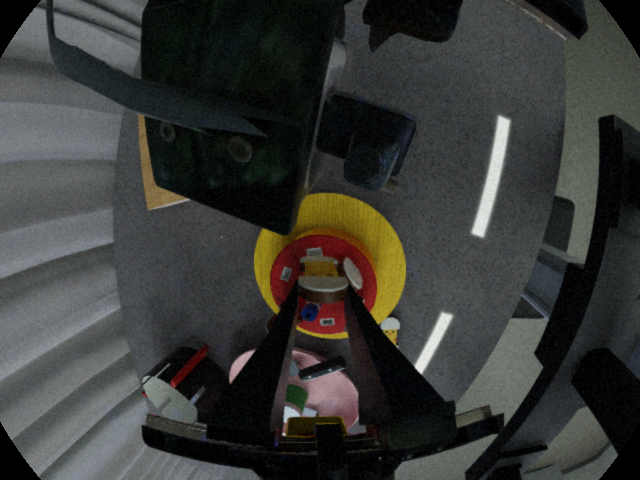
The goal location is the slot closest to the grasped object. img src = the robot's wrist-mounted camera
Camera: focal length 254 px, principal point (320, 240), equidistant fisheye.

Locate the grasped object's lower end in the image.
(316, 256)

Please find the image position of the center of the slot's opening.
(314, 252)

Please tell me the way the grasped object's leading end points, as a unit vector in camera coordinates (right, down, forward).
[-0.06, -0.17, 0.98]

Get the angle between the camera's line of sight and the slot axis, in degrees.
20.4 deg

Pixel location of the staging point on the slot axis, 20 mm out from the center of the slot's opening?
(308, 258)

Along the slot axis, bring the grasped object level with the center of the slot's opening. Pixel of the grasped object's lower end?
(322, 249)

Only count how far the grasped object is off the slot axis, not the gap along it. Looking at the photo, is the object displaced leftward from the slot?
No

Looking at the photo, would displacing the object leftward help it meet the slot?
Yes

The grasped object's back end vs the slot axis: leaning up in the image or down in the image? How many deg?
up, 3.3 deg

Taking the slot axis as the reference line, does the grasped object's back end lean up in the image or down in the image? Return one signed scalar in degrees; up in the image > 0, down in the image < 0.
3.3

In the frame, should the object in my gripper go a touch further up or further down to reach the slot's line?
down

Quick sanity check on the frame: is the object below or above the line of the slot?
Above

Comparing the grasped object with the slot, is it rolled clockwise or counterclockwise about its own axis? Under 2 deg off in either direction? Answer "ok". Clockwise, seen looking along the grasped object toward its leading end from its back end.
clockwise

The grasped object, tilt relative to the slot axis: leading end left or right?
left

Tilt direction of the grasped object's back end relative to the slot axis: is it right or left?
right
